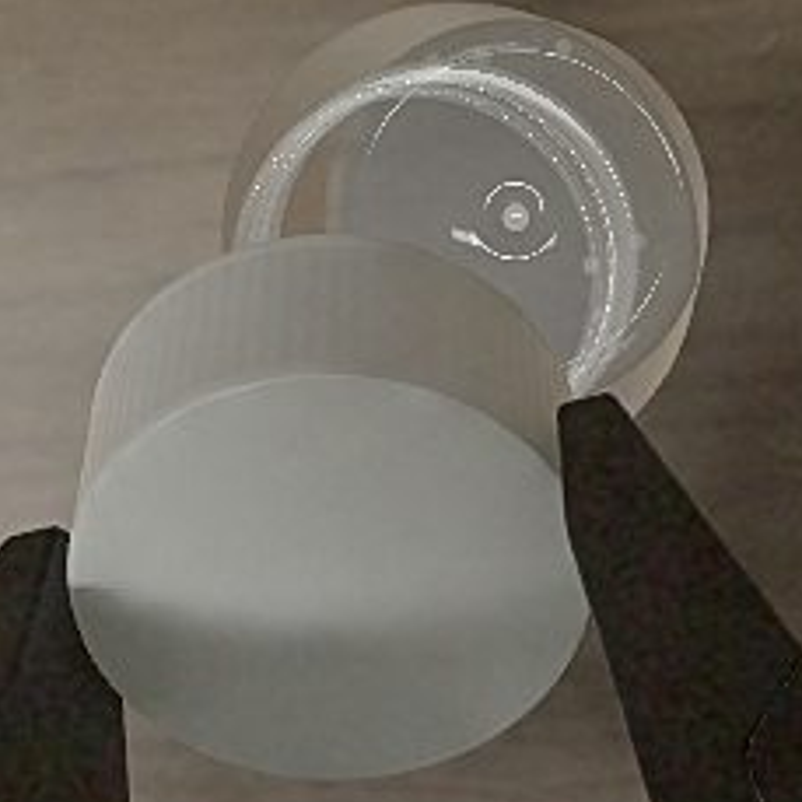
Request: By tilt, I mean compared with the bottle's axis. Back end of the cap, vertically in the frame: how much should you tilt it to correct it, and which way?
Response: 25°, up
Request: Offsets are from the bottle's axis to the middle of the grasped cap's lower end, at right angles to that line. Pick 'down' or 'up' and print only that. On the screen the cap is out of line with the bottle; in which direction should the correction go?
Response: up
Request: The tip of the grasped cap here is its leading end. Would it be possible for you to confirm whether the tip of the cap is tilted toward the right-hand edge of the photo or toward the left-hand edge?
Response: It is tilted toward the left-hand edge.
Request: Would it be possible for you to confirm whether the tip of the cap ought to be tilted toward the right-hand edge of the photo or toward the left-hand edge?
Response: It ought to be tilted toward the right-hand edge.
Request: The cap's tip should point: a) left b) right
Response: b
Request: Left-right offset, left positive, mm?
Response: 4.1 mm
